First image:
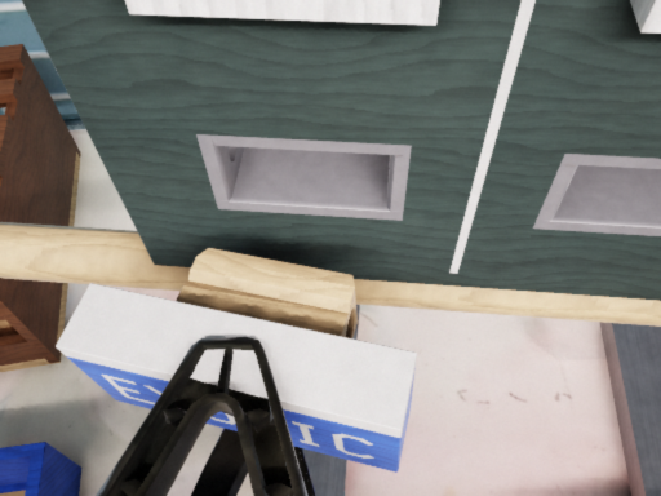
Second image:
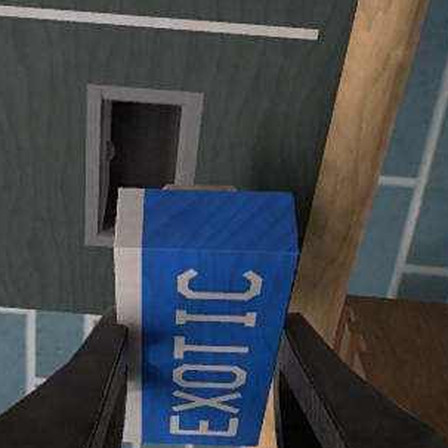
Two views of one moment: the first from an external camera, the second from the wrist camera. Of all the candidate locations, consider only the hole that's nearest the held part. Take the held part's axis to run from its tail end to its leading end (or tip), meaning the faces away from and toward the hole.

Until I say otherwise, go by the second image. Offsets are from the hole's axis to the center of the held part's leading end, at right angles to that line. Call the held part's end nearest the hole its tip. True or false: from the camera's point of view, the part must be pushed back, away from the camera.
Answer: False
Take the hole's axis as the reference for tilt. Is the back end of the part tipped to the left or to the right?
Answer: right
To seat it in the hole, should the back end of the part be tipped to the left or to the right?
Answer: left
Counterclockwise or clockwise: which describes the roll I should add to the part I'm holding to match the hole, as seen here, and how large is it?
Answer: Clockwise, 3°.
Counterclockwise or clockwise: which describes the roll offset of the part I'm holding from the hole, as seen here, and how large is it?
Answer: Counterclockwise, 3°.
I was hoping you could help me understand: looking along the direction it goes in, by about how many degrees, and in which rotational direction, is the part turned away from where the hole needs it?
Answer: 3° counterclockwise
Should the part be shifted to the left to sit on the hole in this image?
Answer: Yes
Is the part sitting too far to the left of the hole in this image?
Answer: No
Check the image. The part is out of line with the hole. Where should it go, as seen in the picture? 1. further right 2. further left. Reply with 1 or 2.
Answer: 2
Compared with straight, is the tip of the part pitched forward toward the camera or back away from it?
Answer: The tip is pitched forward toward the camera.
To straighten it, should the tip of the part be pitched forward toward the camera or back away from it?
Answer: The tip should be pitched back away from the camera.
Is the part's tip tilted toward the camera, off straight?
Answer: Yes.
